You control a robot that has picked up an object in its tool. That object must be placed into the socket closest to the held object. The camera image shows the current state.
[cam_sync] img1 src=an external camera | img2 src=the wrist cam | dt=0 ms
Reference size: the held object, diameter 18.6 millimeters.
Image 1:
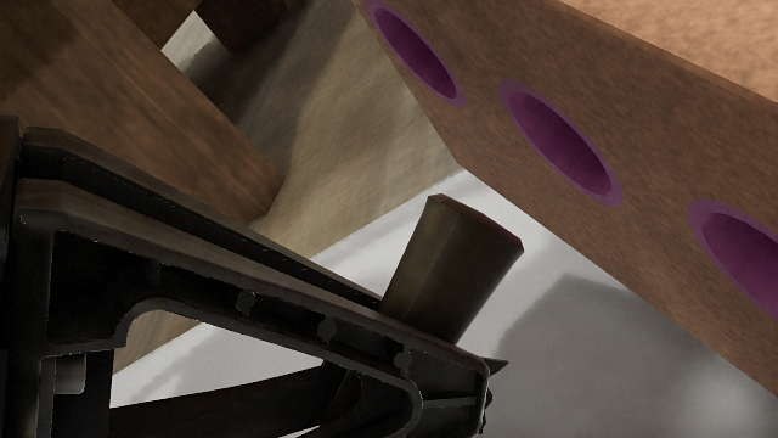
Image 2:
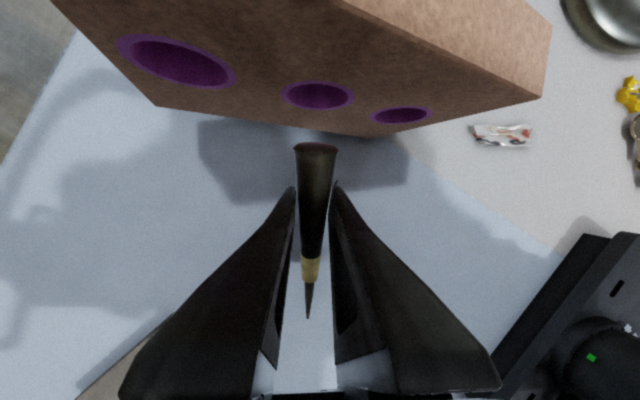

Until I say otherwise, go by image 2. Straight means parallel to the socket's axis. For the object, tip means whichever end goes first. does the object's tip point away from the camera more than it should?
no
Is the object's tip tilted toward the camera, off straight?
Yes.
